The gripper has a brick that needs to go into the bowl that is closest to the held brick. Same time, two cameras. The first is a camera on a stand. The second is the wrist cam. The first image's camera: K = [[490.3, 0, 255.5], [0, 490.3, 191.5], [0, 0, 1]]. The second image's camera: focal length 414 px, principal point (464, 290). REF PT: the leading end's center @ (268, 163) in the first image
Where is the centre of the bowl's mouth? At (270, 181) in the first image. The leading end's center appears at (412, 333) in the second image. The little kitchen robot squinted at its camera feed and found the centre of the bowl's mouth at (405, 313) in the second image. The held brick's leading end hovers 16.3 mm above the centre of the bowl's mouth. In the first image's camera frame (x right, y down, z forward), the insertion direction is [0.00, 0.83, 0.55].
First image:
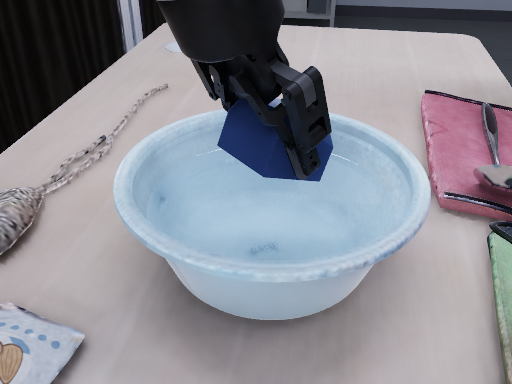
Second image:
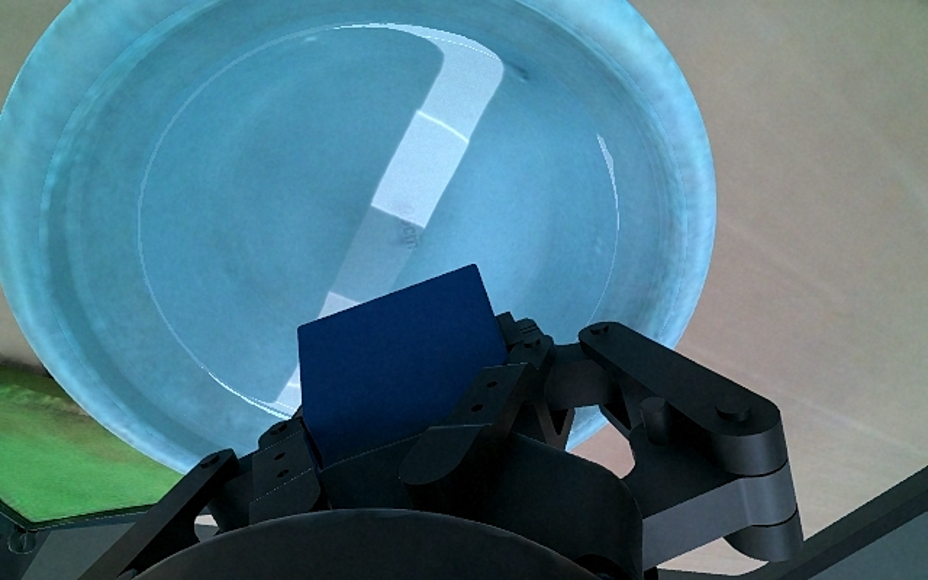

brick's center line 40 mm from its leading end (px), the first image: (284, 119)
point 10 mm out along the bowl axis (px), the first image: (271, 171)
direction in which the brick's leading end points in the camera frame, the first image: [-0.32, 0.89, 0.31]
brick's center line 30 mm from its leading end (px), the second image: (429, 407)
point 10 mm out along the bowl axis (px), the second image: (407, 327)
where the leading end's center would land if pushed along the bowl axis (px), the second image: (410, 309)
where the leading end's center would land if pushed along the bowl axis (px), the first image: (268, 180)

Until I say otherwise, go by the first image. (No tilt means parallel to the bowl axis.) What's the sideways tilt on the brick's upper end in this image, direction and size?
Right, 18°

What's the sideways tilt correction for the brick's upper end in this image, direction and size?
Left, 18°

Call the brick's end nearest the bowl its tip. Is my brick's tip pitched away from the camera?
No.

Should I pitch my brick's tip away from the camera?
Yes.

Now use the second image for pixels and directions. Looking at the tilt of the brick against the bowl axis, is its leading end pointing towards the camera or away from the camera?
towards

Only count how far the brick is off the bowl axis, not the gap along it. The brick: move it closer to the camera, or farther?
Farther

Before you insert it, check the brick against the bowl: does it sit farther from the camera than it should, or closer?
Closer
